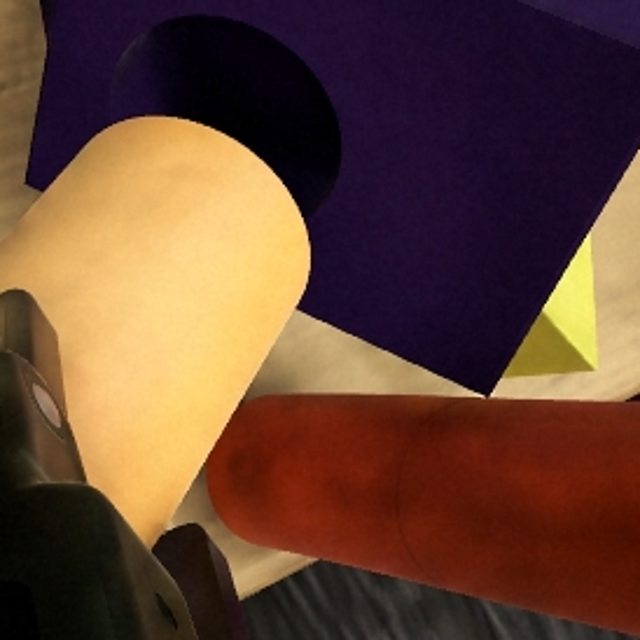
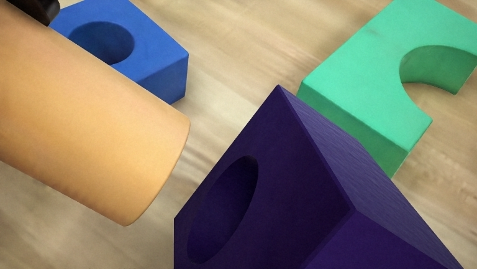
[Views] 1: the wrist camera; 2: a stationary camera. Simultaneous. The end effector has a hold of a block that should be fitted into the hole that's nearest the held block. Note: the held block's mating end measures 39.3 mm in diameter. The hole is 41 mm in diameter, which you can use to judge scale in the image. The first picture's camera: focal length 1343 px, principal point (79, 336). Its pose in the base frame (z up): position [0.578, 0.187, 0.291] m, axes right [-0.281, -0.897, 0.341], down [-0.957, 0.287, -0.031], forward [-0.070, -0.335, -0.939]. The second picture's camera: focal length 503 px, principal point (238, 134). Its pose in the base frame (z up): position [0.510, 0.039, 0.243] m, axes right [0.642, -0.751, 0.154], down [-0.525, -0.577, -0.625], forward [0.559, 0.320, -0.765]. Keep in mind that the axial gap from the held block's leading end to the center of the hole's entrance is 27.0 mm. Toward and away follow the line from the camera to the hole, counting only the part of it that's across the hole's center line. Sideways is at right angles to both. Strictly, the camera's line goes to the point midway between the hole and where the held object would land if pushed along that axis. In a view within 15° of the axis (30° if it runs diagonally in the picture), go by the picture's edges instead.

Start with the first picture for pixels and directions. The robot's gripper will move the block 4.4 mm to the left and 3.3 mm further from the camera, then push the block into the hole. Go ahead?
Yes. It's already straight, so go ahead.
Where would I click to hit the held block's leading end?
(187, 229)
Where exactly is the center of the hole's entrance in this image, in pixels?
(221, 131)
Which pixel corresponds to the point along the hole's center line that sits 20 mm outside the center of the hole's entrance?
(171, 199)
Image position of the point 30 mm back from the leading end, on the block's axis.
(95, 357)
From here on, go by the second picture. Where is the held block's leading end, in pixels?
(156, 171)
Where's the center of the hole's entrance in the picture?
(221, 207)
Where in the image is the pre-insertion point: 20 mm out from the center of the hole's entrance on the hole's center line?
(171, 179)
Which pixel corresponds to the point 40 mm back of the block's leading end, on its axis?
(38, 102)
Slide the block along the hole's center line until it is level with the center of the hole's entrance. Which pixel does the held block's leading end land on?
(226, 211)
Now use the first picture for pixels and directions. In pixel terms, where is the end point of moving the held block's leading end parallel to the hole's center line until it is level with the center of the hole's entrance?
(253, 133)
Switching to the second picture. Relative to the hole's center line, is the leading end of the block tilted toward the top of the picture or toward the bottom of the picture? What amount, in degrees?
0°
